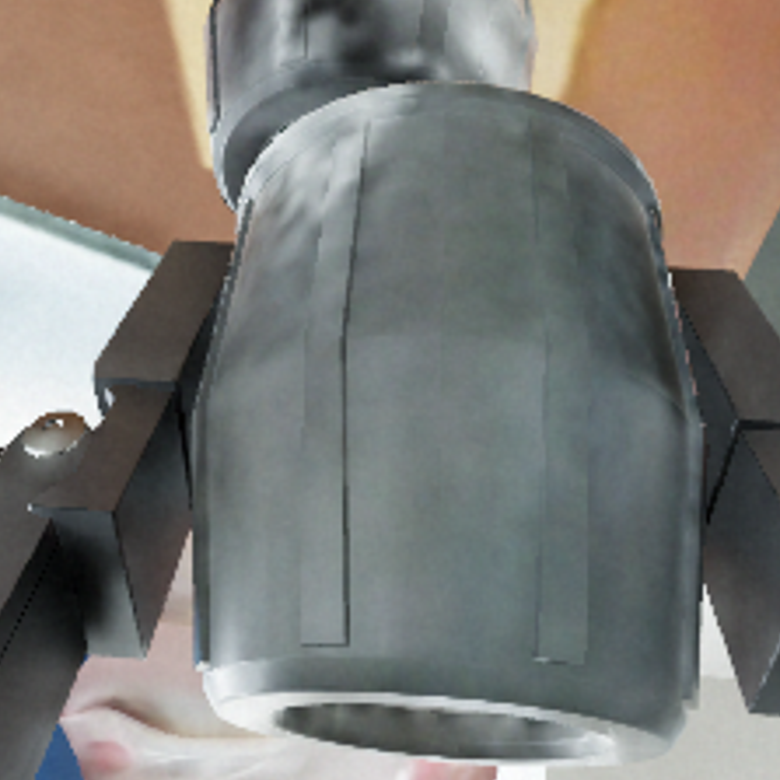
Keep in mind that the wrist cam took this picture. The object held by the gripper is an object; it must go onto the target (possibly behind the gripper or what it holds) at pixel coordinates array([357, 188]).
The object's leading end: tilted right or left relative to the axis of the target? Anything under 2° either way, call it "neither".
neither
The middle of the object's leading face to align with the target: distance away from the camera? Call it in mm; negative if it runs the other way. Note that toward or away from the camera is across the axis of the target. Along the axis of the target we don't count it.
-2.7
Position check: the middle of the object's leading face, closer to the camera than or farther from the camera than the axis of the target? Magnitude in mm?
2.7 mm farther
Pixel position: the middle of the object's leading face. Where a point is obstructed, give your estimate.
[443, 239]
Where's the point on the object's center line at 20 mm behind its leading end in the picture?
[441, 401]
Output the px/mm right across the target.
8.6
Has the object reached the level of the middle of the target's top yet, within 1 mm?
no
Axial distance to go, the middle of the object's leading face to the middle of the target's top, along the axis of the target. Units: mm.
4.7 mm
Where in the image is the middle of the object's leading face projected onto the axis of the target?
[354, 218]
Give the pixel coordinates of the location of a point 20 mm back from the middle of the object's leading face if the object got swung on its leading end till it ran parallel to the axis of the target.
[444, 401]
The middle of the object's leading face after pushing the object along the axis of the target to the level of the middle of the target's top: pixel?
[443, 208]
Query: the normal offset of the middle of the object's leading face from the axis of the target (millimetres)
10.6
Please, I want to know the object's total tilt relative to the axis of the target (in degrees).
1
